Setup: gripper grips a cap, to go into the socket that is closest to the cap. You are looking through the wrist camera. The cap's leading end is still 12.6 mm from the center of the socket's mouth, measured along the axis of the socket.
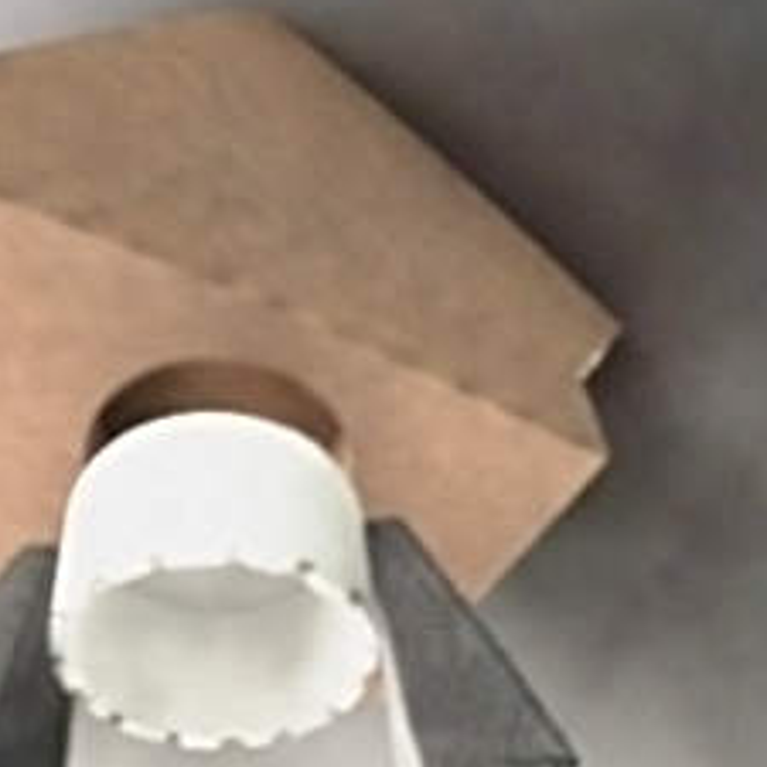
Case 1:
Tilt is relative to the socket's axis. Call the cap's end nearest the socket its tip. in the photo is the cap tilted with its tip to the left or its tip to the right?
left

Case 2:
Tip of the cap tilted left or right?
Left

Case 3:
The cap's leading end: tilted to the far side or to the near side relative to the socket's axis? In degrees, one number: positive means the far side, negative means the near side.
-2.6

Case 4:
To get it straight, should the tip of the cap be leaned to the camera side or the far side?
Lean it 2.6° to the far side.

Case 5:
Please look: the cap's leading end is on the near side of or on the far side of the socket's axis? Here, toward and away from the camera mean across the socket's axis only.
Near side

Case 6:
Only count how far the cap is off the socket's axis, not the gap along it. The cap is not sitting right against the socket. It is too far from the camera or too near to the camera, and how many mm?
Too near to the camera, by 3.8 mm.
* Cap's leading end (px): (217, 518)
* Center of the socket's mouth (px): (216, 467)
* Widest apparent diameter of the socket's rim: 267 px
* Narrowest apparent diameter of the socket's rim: 203 px
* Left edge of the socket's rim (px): (83, 458)
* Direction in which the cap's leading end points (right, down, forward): [0.02, -0.73, 0.69]
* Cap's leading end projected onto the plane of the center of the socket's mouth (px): (222, 442)
